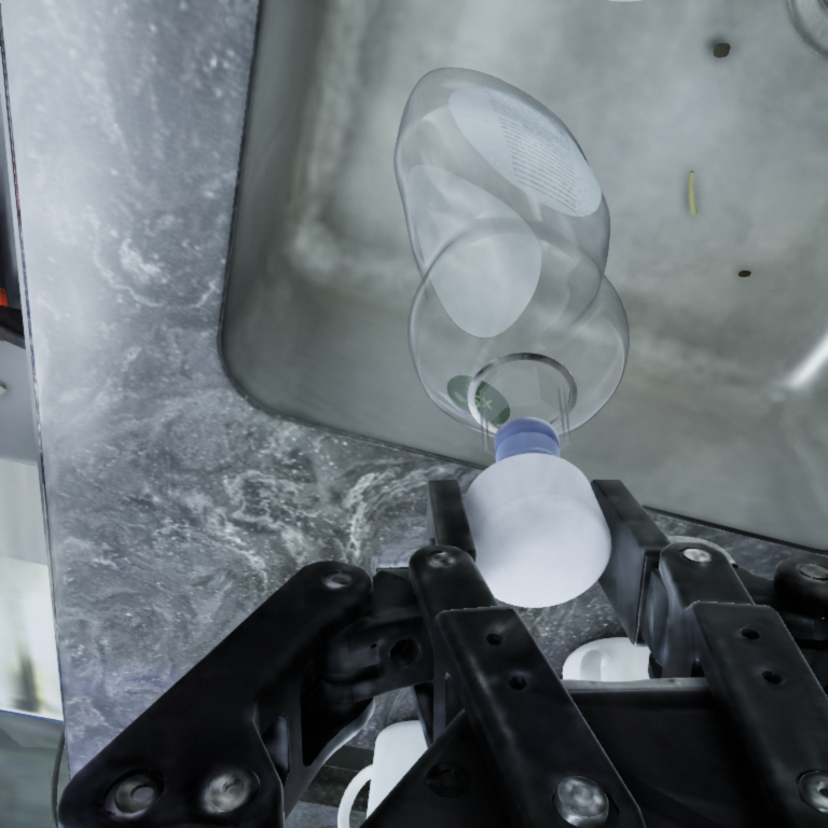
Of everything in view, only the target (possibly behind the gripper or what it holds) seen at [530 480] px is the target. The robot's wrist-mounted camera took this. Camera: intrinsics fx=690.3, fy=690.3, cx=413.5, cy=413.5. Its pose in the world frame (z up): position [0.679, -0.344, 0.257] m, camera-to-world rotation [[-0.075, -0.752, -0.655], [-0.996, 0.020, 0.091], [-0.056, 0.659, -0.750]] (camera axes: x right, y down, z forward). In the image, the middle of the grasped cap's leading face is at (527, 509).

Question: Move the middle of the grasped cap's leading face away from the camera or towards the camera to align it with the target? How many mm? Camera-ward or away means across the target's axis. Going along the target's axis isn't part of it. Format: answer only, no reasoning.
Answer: away, 3.8 mm
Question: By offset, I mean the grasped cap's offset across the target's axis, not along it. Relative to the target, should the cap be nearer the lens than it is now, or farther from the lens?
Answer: Farther
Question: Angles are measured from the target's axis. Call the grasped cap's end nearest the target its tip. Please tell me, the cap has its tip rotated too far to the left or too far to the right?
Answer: Too far to the left.
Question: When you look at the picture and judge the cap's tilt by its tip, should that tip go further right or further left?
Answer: The tip should go further right.
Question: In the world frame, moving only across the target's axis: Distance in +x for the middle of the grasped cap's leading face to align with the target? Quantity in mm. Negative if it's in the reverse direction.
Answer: -3.7
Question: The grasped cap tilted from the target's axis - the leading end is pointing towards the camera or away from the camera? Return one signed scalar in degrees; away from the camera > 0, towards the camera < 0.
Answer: +13
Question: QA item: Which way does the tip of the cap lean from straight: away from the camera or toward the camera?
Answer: The tip leans 13° away from the camera.
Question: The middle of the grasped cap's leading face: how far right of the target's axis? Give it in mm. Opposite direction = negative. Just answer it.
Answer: -1.3
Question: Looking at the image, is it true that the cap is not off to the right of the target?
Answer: Yes
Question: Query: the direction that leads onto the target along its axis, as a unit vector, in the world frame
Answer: [0.00, 0.00, -1.00]
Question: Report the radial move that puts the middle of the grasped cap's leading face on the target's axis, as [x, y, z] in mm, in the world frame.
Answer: [-3.7, -1.6, 0.0]
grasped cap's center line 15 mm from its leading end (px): (539, 549)
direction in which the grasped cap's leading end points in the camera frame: [-0.03, -0.46, 0.89]
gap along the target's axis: 12.9 mm
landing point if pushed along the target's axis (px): (524, 470)
